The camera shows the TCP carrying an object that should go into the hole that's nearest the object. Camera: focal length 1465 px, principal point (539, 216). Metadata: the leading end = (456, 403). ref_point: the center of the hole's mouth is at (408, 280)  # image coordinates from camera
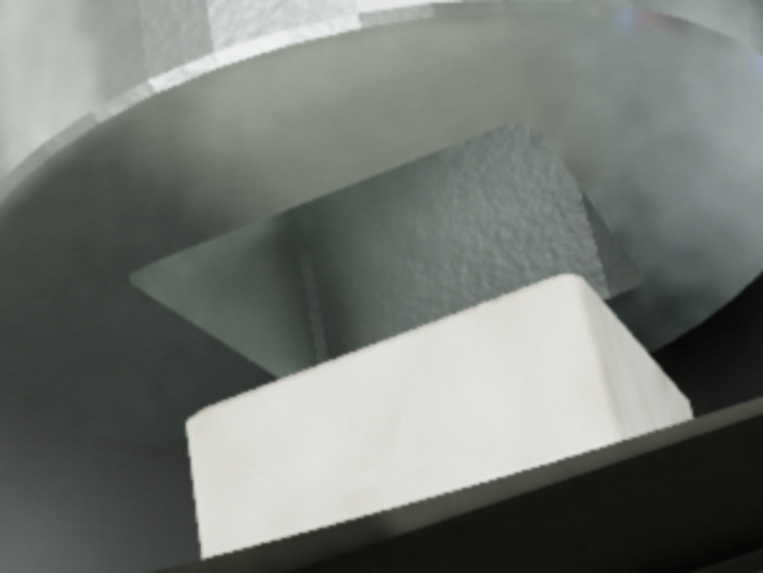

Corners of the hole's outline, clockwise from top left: (118, 275), (528, 115), (648, 283), (318, 403)
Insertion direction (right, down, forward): [-0.23, -0.85, 0.48]
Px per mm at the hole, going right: 12.3
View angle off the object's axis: 68°
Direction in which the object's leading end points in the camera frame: [-0.22, -0.85, 0.48]
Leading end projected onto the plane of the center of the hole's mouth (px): (426, 262)
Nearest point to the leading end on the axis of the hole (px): (438, 419)
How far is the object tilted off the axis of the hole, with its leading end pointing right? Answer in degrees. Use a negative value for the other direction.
0
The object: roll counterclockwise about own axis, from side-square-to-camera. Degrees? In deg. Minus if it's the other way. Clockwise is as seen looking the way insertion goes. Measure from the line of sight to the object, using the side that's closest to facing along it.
18
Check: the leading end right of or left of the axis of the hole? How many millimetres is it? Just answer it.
1.7 mm right
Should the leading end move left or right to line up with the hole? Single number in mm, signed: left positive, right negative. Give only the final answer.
1.7
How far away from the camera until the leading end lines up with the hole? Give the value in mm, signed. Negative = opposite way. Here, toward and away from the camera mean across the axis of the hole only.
2.3
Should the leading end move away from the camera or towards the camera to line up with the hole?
Away
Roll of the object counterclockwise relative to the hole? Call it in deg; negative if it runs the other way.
1
